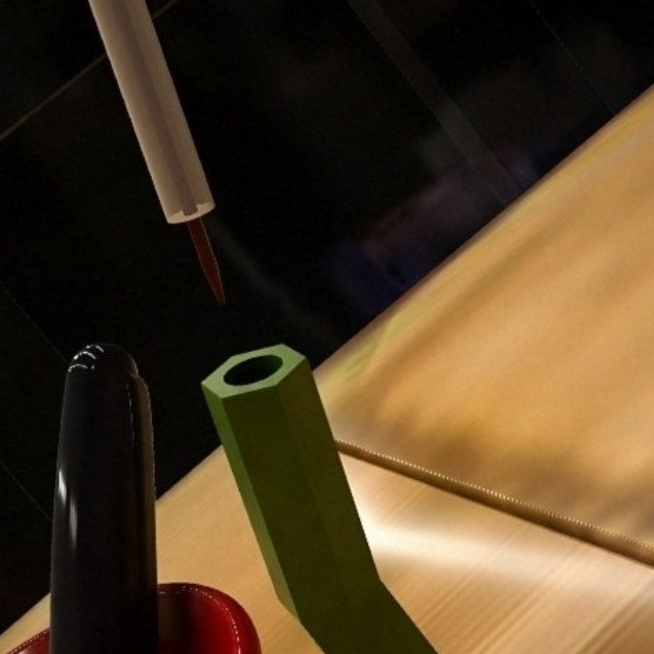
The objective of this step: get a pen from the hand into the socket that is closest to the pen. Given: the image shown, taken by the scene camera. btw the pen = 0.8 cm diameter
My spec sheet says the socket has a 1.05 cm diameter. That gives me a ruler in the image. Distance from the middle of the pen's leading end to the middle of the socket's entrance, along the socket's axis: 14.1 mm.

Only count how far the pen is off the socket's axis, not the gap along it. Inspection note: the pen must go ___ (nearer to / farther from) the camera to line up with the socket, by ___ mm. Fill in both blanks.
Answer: Farther from, 3.2 mm

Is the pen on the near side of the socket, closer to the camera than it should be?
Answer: Yes

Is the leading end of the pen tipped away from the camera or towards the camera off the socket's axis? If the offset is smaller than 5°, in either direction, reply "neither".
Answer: neither

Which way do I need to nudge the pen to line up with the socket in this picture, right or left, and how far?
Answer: Right, 1.1 mm

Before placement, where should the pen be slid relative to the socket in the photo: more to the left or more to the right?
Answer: It should be slid more to the right.
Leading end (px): [222, 303]
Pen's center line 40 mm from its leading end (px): [141, 69]
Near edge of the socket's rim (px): [257, 382]
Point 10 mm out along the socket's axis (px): [234, 317]
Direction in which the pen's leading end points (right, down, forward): [0.31, 0.91, 0.28]
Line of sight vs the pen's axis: 71°
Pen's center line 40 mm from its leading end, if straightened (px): [141, 69]
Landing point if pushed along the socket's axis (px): [249, 379]
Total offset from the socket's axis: 3.4 mm
